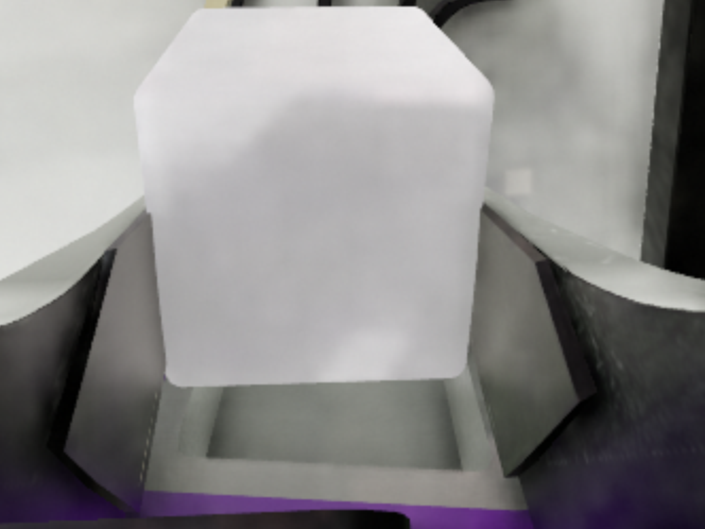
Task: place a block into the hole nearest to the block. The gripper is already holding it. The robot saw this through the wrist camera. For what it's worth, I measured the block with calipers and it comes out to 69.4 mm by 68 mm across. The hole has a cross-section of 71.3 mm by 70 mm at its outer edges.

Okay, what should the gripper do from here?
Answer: Swing the block's tail end 3 degrees to the far side, pivoting on its leading end. Turn it 5 degrees clockwise, as seen from its tail end. Shift the block 6.2 mm right and 5.7 mm to the near side. Then push it straight in.
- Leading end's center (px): [312, 287]
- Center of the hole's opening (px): [334, 345]
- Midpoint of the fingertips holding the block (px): [312, 171]
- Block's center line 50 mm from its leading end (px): [311, 125]
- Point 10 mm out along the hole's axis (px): [335, 315]

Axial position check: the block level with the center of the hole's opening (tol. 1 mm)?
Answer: No
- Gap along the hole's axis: 14.5 mm
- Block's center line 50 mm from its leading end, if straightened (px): [313, 121]
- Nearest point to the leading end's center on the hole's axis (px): [335, 301]
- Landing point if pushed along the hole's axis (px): [312, 330]
